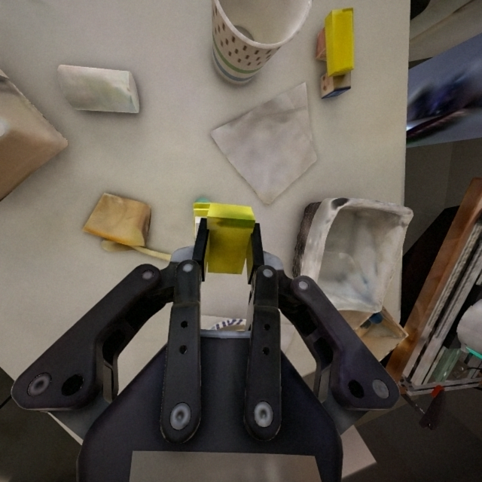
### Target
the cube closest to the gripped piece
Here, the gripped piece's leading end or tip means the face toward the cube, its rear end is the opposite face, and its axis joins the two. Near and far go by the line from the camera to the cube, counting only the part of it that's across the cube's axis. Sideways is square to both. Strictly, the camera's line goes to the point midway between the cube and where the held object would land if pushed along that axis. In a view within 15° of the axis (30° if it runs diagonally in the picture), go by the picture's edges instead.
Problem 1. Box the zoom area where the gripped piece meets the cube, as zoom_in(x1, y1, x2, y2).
zoom_in(150, 170, 270, 290)
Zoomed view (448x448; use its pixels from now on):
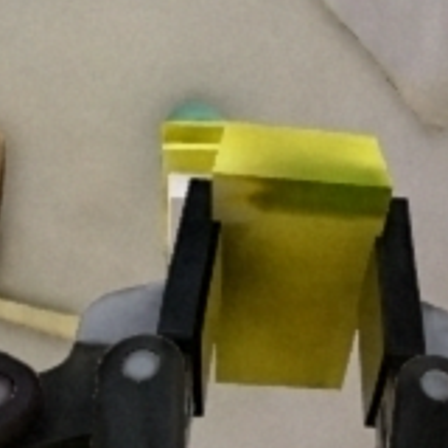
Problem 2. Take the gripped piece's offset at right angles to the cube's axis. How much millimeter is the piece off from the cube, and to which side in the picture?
11.1 mm to the right
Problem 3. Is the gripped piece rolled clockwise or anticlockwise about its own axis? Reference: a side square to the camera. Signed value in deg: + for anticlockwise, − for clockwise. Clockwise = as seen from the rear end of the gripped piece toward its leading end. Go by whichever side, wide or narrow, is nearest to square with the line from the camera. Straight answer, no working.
-4
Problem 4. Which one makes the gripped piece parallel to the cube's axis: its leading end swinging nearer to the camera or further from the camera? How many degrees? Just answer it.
further, 5°
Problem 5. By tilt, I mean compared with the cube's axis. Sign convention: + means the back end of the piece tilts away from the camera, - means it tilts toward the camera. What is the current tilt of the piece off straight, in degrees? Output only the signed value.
+5
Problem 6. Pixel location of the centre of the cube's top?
(231, 259)
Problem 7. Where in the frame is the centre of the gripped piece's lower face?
(289, 267)
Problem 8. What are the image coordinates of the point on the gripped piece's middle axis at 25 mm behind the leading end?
(288, 328)
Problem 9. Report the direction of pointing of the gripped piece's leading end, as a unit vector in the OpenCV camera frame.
[-0.06, -0.44, 0.90]
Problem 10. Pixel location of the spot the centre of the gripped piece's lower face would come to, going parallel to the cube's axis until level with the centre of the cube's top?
(277, 245)
